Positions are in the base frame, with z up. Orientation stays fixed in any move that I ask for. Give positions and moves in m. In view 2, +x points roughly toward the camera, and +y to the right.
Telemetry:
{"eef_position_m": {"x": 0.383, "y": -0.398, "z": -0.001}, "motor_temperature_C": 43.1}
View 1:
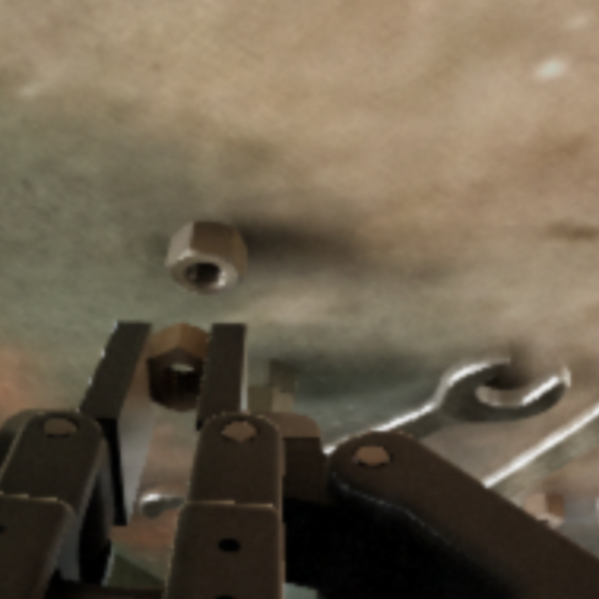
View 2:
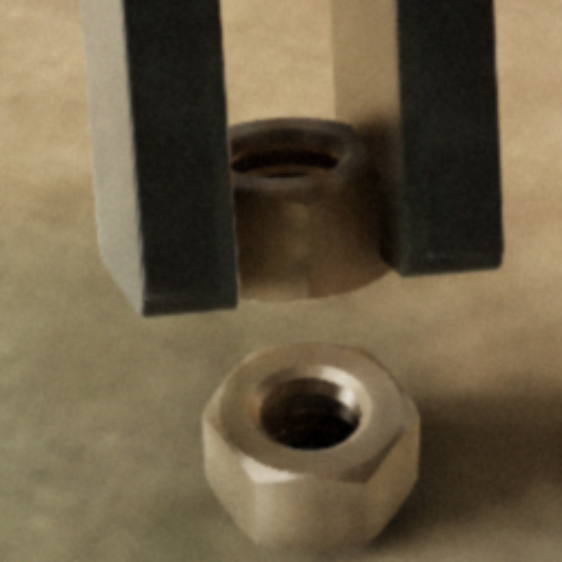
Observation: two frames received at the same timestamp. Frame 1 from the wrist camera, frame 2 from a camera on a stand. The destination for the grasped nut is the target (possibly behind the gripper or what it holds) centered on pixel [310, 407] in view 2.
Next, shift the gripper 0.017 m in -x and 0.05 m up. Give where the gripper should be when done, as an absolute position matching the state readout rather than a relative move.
{"x": 0.366, "y": -0.398, "z": 0.049}
